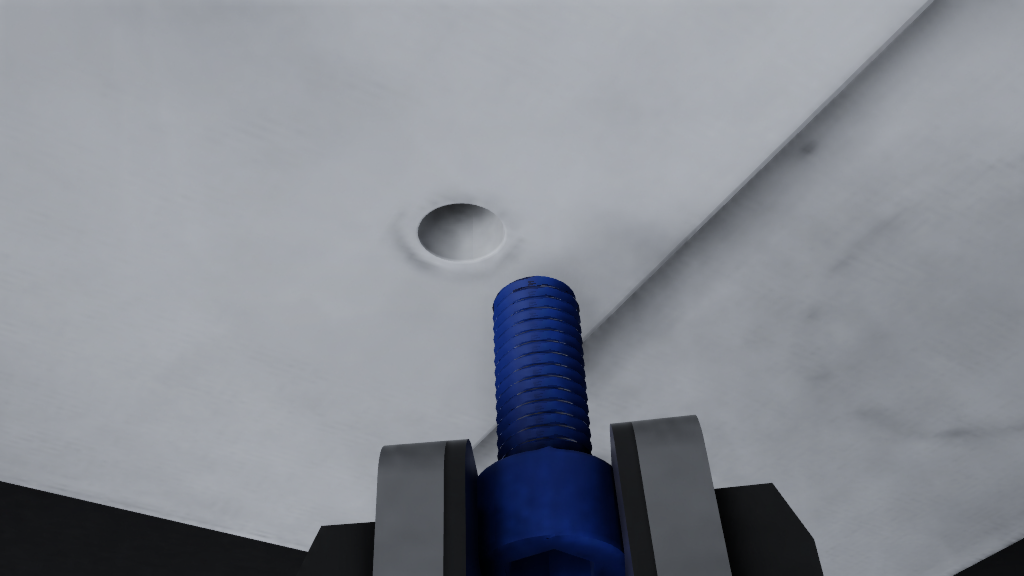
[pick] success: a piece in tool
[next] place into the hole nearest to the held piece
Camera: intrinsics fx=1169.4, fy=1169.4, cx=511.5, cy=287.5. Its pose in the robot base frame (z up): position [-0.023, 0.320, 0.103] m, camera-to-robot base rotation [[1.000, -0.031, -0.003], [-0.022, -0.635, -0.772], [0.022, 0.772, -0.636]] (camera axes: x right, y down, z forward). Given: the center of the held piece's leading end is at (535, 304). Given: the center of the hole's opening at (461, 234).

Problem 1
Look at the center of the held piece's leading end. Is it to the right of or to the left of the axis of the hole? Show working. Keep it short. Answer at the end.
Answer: Leading end at (535, 304), hole at (461, 234)
Gap along the axis ≈ 13.6 mm
Pushed straight in, it lands at (531, 201)
Its miss has a component of 70.2 px to the right
Scale that way ≈ 9.6 px/mm
Offset = 70.2 / 9.6 = 7.3 mm
Answer: right

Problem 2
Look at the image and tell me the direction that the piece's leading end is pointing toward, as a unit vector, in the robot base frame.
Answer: [-0.01, -0.01, -1.00]

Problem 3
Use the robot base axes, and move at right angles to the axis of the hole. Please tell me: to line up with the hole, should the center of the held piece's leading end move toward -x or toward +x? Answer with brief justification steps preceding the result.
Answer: Move to the right ≈ -7.3 mm, along [1.00, -0.02, 0.00]
Move further from the camera ≈ 4.9 mm, along [-0.02, -1.00, 0.00]
x: -7.3 × 1.0 + 4.9 × -0.02 = -7.4 mm
Answer: -x

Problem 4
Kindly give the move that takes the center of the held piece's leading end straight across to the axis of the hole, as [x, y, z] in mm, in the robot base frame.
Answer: [-7.4, -4.7, 0.0]

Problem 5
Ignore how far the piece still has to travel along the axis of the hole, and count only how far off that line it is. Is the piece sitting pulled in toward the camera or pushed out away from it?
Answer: Pulled in toward the camera, 4.9 mm.

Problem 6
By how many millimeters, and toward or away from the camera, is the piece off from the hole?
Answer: 4.9 mm toward the camera.

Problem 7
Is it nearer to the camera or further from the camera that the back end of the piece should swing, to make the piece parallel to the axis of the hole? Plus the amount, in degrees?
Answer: further, 1°

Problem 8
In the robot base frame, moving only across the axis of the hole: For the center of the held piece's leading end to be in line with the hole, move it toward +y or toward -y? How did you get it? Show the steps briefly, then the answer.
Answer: Move to the right ≈ -7.3 mm, along [1.00, -0.02, 0.00]
Move further from the camera ≈ 4.9 mm, along [-0.02, -1.00, 0.00]
y: -7.3 × -0.02 + 4.9 × -1.0 = -4.8 mm
Answer: -y

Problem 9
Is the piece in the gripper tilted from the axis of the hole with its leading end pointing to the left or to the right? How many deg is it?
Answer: left, 1°
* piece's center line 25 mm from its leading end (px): (550, 540)
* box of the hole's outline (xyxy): [419, 205, 504, 262]
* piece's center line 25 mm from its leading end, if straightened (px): (546, 543)
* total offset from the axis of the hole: 8.8 mm
